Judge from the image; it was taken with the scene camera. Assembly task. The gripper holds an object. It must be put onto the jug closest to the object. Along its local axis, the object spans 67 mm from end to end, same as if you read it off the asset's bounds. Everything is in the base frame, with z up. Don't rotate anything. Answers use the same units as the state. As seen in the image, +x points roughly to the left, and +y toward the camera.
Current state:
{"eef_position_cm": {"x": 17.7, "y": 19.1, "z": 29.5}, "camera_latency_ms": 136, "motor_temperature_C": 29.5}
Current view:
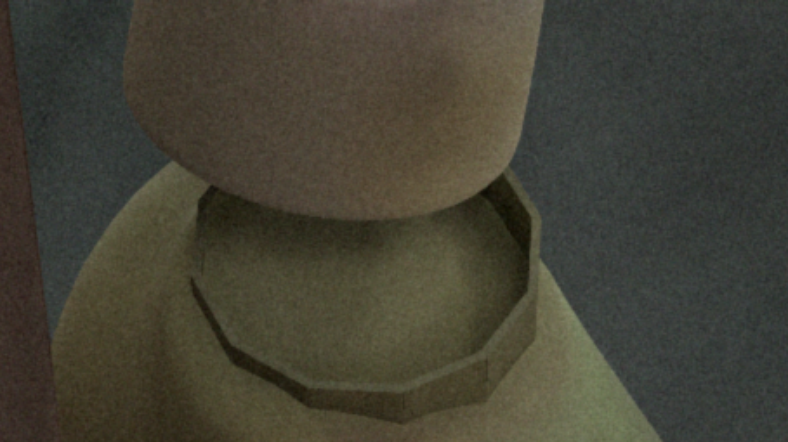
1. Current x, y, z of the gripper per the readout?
{"x": 17.7, "y": 19.1, "z": 29.5}
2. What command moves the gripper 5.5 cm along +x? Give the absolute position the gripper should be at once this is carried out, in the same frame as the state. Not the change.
{"x": 23.2, "y": 19.1, "z": 29.5}
